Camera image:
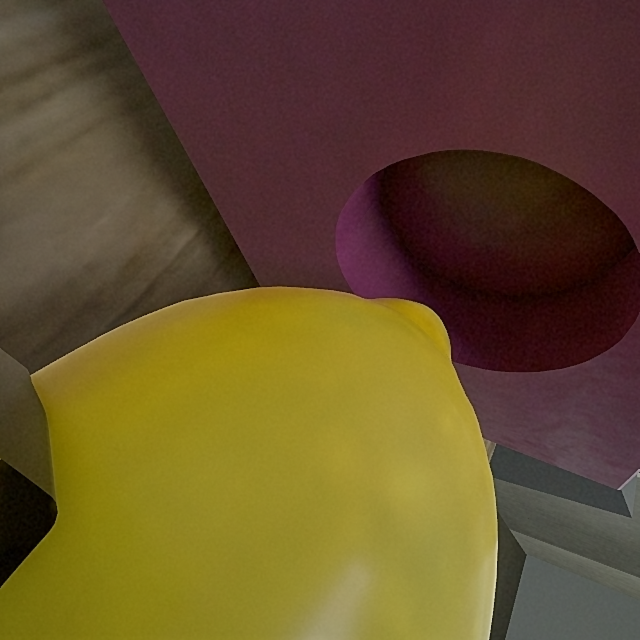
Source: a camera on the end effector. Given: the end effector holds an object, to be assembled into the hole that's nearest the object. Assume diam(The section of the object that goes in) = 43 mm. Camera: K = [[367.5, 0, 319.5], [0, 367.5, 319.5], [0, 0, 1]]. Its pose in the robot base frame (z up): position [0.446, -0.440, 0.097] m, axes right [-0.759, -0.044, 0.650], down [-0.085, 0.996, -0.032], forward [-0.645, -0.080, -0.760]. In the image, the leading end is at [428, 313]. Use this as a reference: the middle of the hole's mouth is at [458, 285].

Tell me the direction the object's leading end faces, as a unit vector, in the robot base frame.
[-0.67, -0.71, 0.21]
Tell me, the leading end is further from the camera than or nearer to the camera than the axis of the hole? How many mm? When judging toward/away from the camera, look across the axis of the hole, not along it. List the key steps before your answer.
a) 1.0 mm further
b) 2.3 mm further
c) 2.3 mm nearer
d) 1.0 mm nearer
Leading end at [428, 313], hole at [458, 285]
Gap along the axis ≈ 5.5 mm
Pushed straight in, it lands at [440, 288]
Its miss has a component of 9.7 px further from the camera
Scale that way ≈ 4.17 px/mm
Offset = 9.7 / 4.17 = 2.3 mm
Answer: b
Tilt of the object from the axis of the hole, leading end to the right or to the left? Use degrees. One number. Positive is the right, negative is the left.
13
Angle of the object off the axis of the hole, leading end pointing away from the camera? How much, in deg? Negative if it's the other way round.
-4
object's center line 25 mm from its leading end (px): [322, 433]
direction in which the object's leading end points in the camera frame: [0.67, -0.66, 0.33]
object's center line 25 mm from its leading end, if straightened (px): [356, 456]
